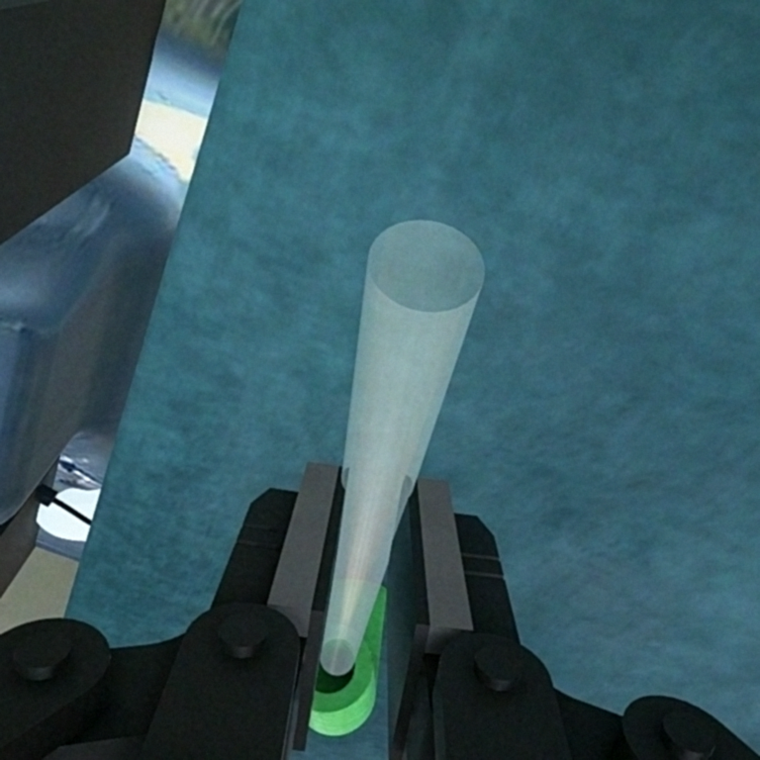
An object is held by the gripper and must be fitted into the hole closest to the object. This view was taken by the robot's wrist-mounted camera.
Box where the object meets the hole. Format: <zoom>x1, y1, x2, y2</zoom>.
<zoom>250, 580, 400, 730</zoom>
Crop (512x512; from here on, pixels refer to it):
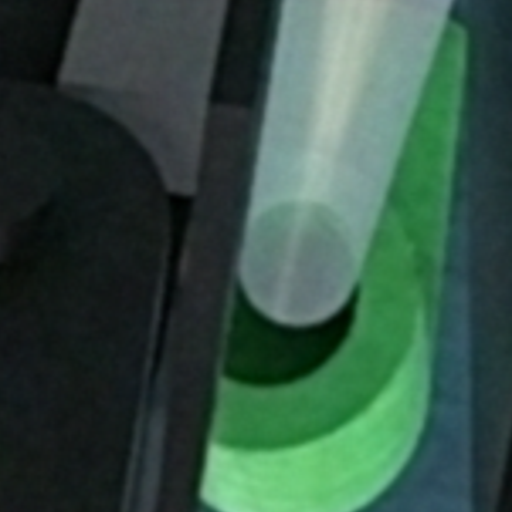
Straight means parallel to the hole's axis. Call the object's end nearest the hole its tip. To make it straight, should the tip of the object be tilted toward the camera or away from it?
The tip should be tilted 8° toward the camera.
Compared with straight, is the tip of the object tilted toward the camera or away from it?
The tip is tilted 8° away from the camera.
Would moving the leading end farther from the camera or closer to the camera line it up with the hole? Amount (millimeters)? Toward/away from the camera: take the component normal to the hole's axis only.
0.7 mm closer
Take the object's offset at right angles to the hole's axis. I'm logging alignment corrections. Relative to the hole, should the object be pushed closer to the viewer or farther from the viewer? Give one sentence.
It should be pushed closer to the viewer.
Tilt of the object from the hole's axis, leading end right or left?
left
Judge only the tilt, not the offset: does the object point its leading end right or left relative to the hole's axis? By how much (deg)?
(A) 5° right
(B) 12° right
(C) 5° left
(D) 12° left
C
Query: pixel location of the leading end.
x=299, y=261
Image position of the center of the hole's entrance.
x=268, y=293
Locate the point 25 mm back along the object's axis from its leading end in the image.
x=312, y=203
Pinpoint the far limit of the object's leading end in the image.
x=284, y=201
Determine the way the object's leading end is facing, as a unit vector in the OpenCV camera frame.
[-0.09, 0.51, 0.85]
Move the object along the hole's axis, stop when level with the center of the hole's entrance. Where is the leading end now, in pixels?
x=302, y=275
